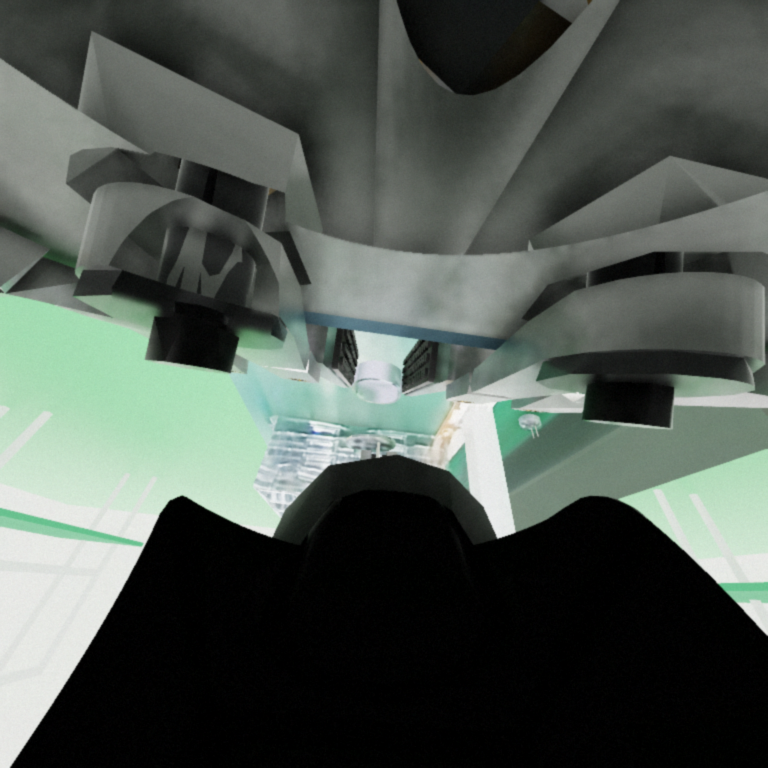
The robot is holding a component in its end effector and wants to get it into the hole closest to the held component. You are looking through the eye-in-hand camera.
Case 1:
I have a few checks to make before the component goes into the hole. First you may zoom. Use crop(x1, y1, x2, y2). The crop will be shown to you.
crop(330, 340, 440, 450)
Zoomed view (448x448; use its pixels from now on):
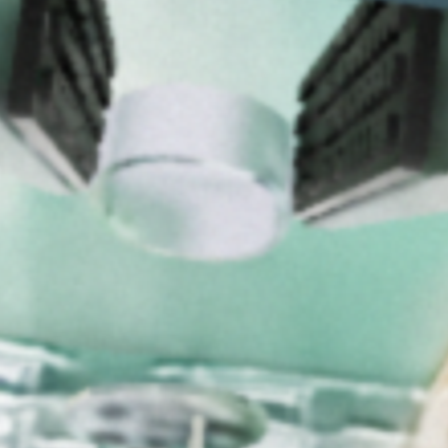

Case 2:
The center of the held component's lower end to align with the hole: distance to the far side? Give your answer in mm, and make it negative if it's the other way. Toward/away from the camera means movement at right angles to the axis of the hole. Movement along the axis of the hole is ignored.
-2.0

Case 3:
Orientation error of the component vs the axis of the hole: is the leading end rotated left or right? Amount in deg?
left, 4°

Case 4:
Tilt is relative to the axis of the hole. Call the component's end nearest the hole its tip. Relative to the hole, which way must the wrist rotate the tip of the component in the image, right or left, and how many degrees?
Right, 4 degrees
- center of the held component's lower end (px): [166, 416]
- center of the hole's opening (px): [190, 210]
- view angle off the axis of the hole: 54°
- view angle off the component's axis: 68°
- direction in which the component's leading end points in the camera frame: [0.03, -0.83, 0.55]
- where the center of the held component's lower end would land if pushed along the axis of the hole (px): [191, 219]
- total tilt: 5°
